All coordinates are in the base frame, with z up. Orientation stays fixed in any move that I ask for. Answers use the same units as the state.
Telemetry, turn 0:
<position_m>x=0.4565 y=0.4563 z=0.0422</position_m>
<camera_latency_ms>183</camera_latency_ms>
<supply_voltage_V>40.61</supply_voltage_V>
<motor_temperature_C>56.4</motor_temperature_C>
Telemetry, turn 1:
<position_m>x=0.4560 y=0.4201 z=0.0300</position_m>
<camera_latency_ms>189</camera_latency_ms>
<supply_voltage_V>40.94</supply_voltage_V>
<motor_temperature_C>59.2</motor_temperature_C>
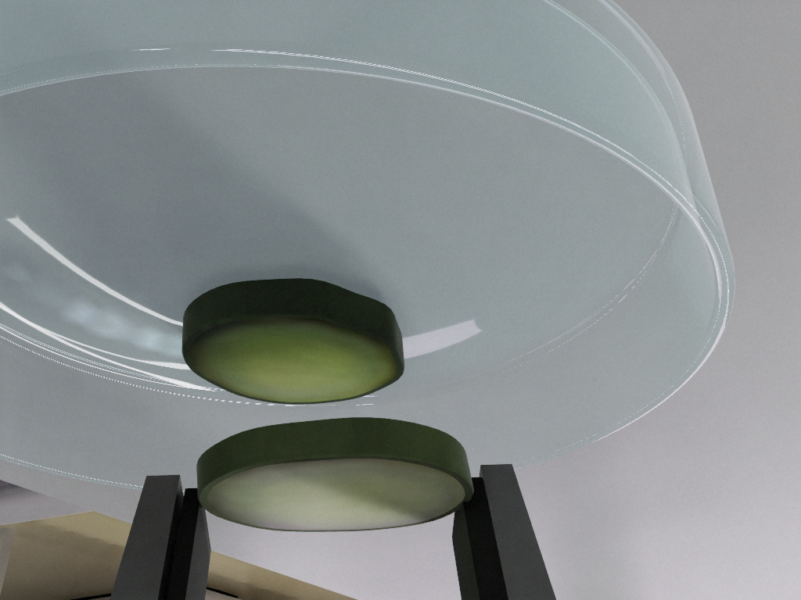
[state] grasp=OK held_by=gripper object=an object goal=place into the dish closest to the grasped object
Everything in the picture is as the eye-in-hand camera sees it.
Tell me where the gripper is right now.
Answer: x=0.4560 y=0.4201 z=0.0300
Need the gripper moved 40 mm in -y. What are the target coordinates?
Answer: x=0.4560 y=0.3801 z=0.0300
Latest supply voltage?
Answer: 40.94 V
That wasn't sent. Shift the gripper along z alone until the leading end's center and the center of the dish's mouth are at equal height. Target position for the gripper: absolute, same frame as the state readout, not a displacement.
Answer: x=0.4560 y=0.4201 z=0.0232
